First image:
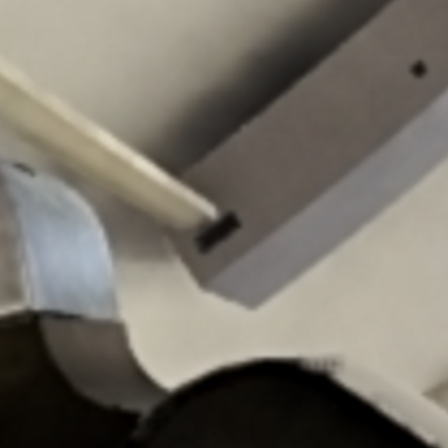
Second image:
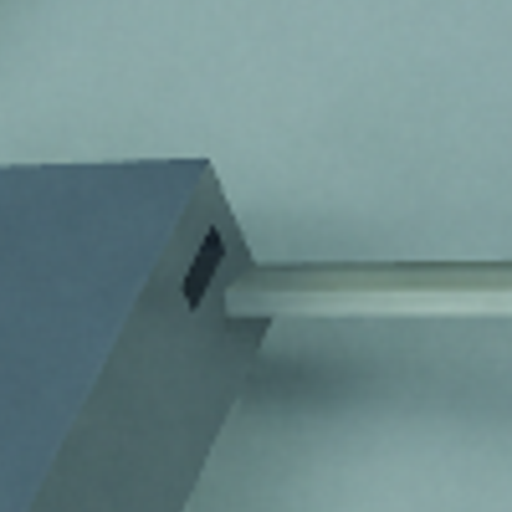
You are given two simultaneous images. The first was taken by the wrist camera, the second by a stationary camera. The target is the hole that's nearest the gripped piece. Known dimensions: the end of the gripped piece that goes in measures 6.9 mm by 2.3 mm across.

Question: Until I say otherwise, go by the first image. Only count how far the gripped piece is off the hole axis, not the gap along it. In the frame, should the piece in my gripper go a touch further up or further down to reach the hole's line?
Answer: down
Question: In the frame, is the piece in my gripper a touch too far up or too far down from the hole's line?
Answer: up
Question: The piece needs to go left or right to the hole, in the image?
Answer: Right
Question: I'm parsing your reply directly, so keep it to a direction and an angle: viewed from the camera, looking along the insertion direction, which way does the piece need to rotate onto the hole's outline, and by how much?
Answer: counterclockwise 20.8°
